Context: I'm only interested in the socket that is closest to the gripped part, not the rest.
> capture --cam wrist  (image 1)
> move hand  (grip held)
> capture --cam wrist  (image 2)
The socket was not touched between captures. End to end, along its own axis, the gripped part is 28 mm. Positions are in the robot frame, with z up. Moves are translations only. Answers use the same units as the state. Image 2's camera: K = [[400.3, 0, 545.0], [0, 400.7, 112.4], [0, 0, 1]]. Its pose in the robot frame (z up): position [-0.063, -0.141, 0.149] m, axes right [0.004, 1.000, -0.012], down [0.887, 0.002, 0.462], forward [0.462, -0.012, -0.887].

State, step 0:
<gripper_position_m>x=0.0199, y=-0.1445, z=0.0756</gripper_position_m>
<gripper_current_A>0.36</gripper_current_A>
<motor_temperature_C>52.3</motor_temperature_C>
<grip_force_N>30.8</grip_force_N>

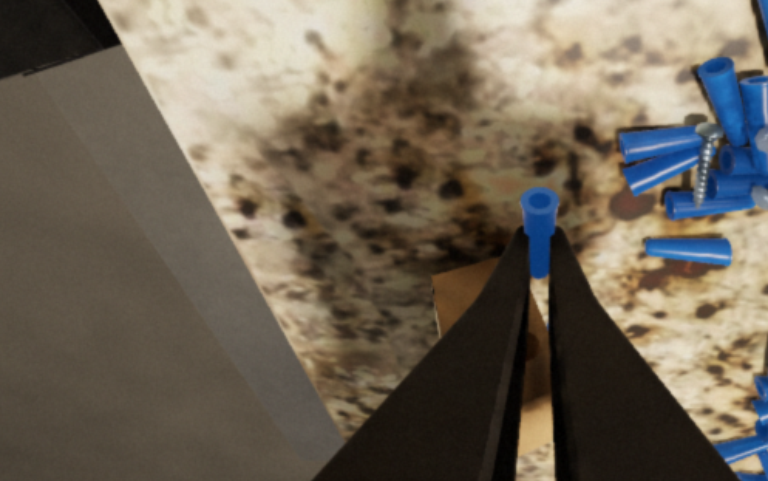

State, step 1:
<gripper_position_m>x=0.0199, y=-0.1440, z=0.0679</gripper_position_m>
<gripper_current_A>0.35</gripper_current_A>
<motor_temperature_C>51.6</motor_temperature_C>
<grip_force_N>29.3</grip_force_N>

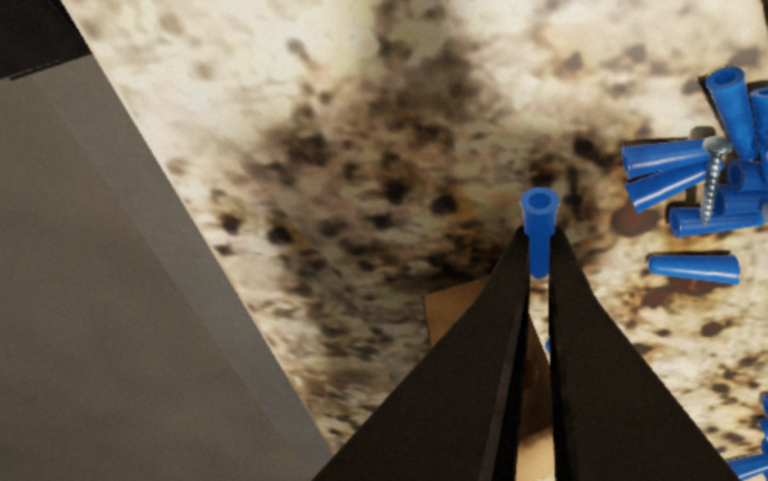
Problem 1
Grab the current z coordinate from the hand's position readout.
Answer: 0.0679

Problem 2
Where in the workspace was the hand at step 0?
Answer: x=0.0199, y=-0.1445, z=0.0756

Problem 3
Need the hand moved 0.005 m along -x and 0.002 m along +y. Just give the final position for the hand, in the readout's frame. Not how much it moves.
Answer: x=0.0149, y=-0.1420, z=0.0679
